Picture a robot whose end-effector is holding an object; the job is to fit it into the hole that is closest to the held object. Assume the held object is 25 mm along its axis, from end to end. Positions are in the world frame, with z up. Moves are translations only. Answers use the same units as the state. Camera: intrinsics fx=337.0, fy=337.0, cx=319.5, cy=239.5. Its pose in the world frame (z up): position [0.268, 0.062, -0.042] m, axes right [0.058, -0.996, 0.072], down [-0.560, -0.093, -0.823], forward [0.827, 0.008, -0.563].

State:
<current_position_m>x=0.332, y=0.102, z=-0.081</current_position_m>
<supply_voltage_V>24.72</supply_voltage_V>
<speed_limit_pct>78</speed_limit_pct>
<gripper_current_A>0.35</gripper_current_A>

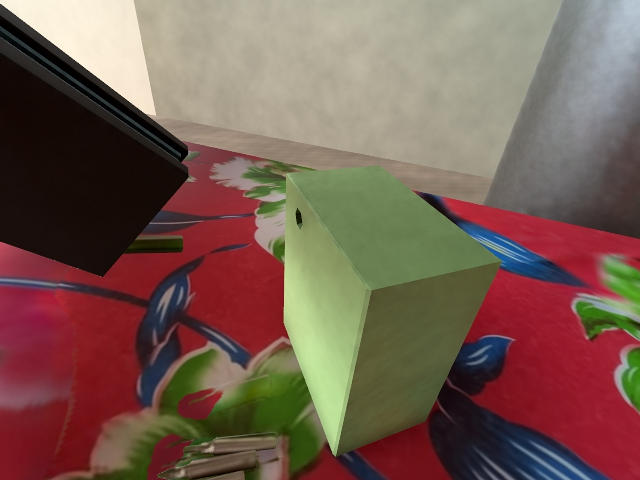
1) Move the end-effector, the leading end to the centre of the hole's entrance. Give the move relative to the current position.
x=0.013, y=-0.028, z=0.003

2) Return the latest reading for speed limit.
78%
